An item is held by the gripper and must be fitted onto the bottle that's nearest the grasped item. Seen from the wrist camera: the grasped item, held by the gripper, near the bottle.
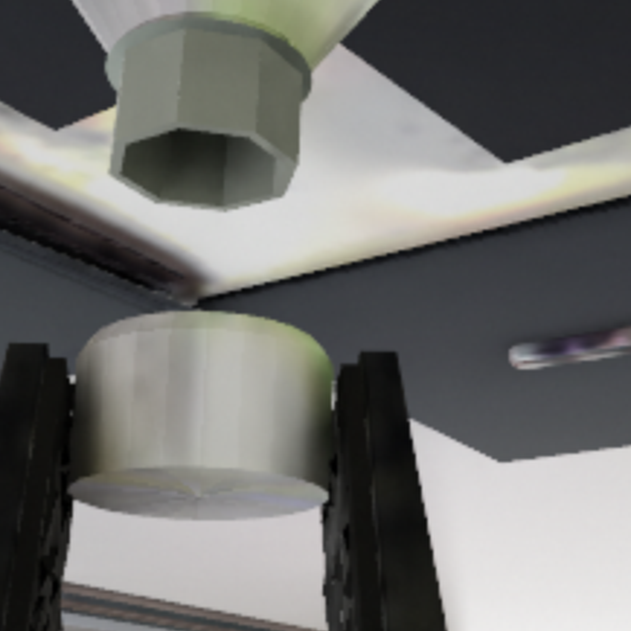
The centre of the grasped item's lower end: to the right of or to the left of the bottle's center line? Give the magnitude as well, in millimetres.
2 mm right

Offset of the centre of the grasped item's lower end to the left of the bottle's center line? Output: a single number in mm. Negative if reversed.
-2

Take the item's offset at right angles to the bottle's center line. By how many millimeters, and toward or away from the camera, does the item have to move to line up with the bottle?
1 mm toward the camera.

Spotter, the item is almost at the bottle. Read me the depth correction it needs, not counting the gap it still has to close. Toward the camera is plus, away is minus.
+1 mm

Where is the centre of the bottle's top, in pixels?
(203, 169)

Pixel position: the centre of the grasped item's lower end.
(207, 350)

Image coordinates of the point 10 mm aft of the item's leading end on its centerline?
(202, 437)

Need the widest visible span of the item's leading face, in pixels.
247

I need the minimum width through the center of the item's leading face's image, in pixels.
77

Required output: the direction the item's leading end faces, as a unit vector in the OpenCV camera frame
[0.00, -0.90, 0.44]

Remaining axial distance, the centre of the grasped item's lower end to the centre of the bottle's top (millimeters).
22 mm

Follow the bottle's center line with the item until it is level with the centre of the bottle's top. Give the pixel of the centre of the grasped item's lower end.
(219, 176)
